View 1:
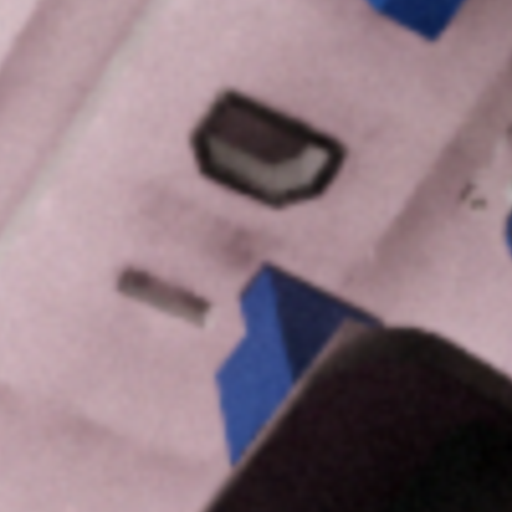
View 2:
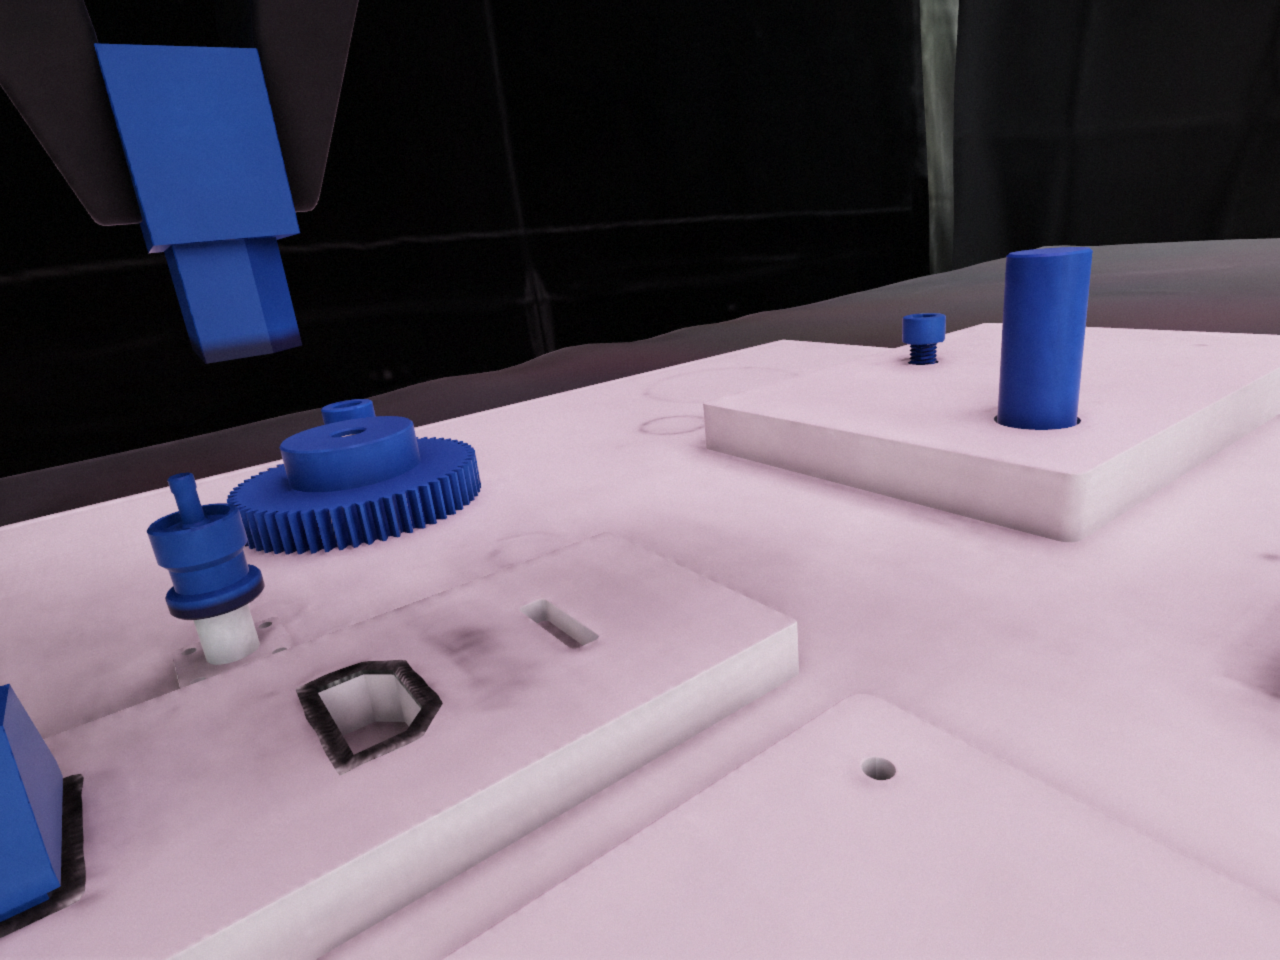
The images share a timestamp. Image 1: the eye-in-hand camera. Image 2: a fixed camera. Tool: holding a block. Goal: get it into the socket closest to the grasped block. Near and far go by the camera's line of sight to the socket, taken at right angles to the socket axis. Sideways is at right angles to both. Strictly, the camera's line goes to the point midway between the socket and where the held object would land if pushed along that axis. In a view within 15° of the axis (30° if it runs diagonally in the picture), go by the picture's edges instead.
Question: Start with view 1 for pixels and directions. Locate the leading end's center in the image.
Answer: (303, 317)
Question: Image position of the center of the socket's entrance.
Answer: (263, 154)
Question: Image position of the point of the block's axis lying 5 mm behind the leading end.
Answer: (310, 343)
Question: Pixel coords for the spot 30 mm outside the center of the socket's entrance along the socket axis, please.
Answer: (294, 270)
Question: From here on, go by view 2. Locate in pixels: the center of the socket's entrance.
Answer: (370, 703)
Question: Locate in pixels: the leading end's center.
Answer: (246, 348)
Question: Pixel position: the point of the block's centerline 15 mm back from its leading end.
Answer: (205, 193)
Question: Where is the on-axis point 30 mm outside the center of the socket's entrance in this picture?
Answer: (315, 487)
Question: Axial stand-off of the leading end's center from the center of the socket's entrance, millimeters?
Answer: 47.3 mm
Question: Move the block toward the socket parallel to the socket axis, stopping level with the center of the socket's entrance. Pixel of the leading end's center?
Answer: (350, 731)
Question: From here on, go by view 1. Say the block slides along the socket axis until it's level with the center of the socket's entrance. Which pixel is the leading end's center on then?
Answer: (253, 122)
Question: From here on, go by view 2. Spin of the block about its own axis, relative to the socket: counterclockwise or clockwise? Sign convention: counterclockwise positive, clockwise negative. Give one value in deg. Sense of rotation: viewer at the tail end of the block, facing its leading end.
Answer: -3.5
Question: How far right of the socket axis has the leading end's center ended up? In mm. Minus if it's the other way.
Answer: -3.1
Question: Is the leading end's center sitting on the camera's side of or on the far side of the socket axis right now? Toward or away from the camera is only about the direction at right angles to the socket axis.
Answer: Camera's side
